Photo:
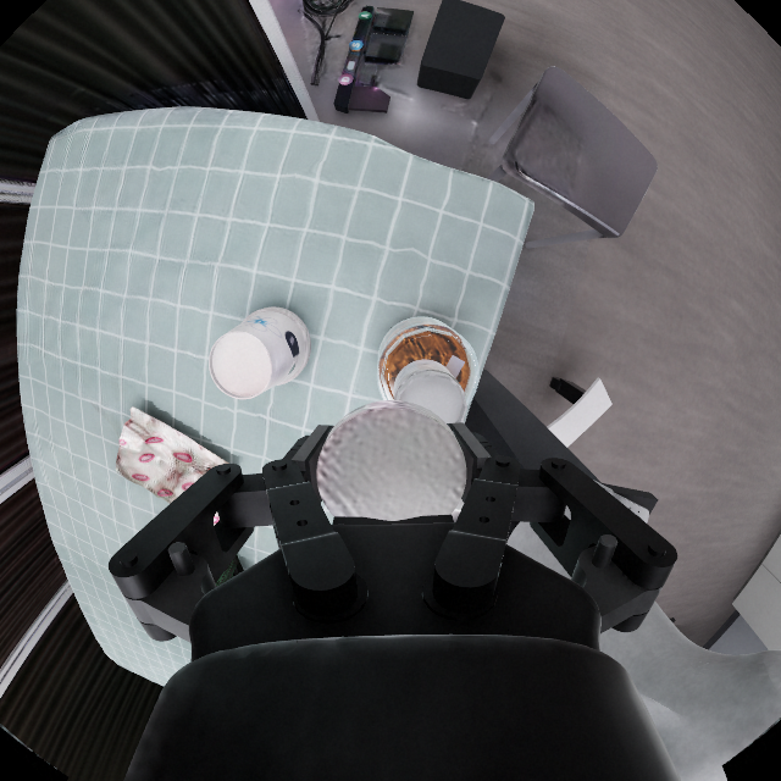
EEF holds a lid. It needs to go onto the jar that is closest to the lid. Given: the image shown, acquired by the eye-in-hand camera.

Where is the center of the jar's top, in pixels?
(431, 409)
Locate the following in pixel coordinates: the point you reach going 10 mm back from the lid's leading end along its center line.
(391, 480)
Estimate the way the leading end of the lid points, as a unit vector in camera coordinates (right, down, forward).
[-0.01, -0.22, 0.97]
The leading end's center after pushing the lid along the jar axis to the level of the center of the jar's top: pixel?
(387, 389)
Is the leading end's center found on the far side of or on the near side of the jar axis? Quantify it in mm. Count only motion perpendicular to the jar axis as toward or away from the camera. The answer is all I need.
Near side, 20.1 mm
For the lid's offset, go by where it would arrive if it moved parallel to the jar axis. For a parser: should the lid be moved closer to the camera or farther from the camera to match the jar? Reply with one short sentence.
It should be moved farther from the camera.
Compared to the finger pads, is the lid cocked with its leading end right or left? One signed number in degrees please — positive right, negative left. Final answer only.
0
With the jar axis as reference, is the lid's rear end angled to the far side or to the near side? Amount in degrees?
Near side, 5 degrees
